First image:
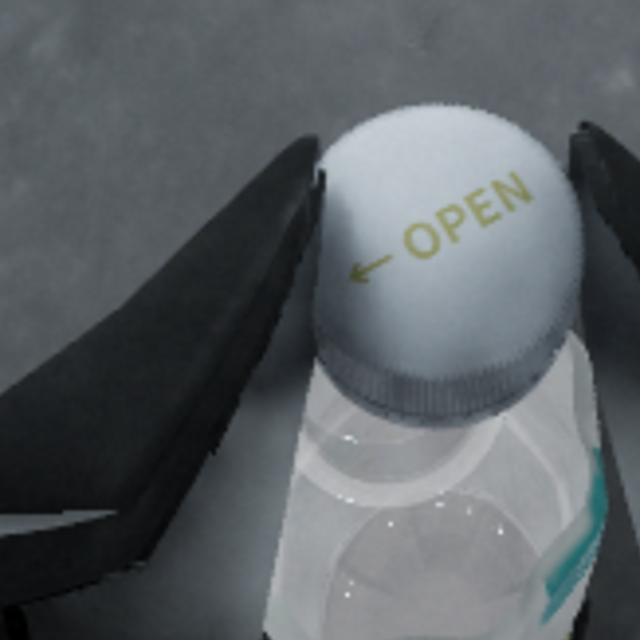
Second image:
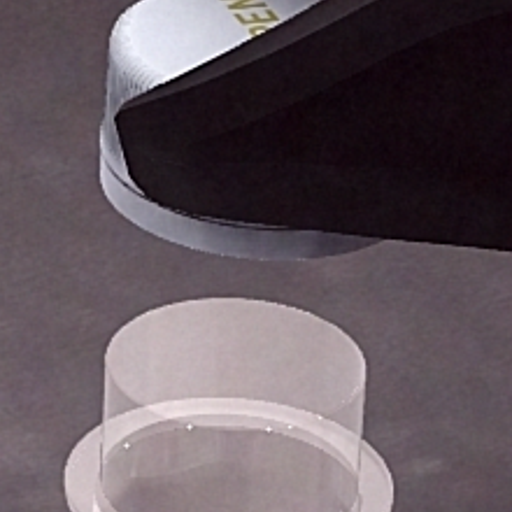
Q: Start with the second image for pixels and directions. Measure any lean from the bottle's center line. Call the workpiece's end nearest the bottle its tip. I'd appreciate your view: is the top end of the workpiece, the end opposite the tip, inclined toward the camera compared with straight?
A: No
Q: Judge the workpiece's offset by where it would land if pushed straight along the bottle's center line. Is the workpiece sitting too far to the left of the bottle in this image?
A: No
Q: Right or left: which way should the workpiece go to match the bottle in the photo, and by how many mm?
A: Left, 1.2 mm
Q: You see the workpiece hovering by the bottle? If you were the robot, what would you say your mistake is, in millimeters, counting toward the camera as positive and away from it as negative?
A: -6.9 mm
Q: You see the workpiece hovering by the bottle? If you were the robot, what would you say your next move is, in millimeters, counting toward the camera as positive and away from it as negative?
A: +6.9 mm
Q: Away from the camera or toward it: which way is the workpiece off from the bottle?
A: away
